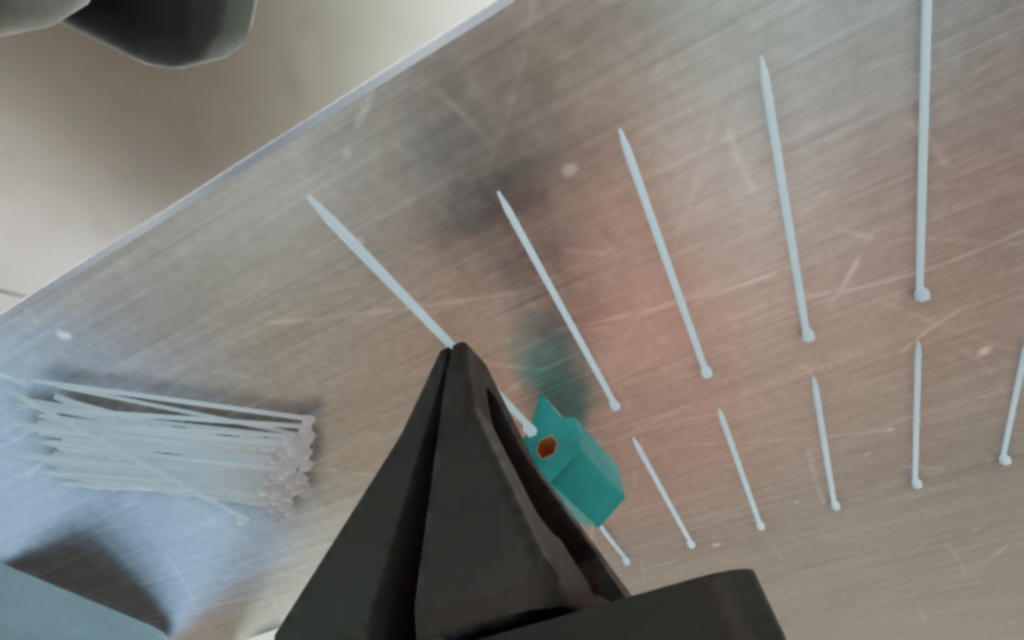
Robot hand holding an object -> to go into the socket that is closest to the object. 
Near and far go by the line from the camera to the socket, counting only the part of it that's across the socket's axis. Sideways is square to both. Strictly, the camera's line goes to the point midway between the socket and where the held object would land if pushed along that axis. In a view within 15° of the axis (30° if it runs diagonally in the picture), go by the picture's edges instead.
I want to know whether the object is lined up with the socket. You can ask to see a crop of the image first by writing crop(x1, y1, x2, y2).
crop(480, 370, 600, 490)
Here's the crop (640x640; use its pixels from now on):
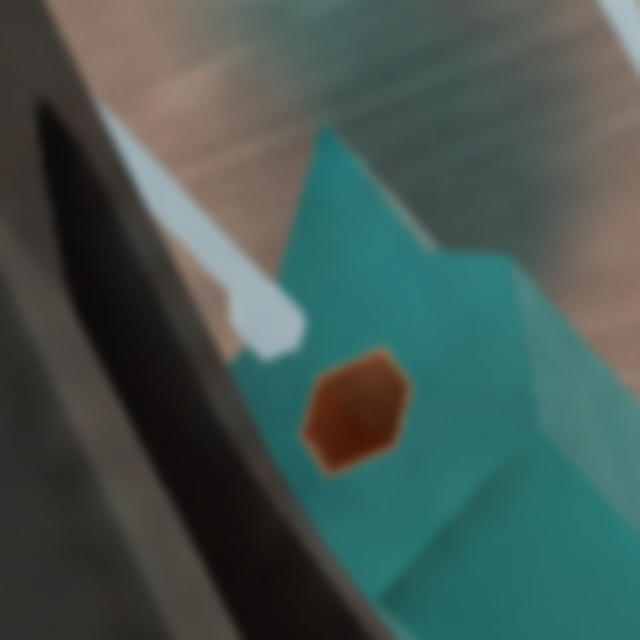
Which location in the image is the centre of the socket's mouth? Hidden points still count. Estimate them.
(355, 411)
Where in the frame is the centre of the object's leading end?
(282, 335)
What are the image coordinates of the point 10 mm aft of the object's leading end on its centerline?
(226, 277)
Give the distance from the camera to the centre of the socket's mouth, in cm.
18.7 cm
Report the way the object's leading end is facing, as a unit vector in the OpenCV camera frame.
[0.41, 0.57, 0.71]
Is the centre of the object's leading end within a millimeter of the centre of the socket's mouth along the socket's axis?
no
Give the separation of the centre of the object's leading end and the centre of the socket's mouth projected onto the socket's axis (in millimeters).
13.2
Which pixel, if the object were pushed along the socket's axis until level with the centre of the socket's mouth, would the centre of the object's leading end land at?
(380, 433)
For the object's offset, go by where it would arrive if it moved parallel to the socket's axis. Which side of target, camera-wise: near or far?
Near.
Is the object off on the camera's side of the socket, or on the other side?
the camera's side
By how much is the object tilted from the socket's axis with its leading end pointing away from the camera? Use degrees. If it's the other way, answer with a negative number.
15.8
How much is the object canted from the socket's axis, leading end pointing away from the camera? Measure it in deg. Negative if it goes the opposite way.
15.8
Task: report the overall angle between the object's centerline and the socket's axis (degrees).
15.8
